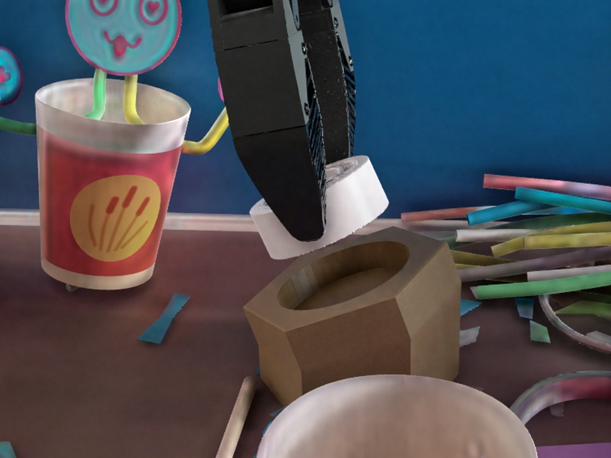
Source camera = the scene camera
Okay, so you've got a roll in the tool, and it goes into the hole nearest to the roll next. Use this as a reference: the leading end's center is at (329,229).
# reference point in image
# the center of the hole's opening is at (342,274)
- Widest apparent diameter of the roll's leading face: 130 px
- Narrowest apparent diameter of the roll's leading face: 27 px
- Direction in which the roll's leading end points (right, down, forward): [0.42, 0.89, 0.20]
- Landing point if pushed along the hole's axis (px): (347,275)

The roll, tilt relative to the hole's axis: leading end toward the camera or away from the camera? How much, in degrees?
Toward, 6°

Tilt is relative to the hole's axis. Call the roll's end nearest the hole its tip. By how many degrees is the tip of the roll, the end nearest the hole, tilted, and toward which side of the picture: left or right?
4° to the right

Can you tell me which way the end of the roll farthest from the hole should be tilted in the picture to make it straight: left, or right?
Right

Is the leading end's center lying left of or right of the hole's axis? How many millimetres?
Right, 1.7 mm

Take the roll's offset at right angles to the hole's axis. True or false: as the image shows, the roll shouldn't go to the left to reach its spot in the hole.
False

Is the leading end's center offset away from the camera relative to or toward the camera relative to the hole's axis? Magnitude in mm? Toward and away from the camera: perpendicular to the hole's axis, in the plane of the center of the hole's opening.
Toward, 2.8 mm

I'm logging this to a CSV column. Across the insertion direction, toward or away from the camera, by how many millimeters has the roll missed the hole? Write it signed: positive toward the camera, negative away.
2.8
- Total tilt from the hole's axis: 7°
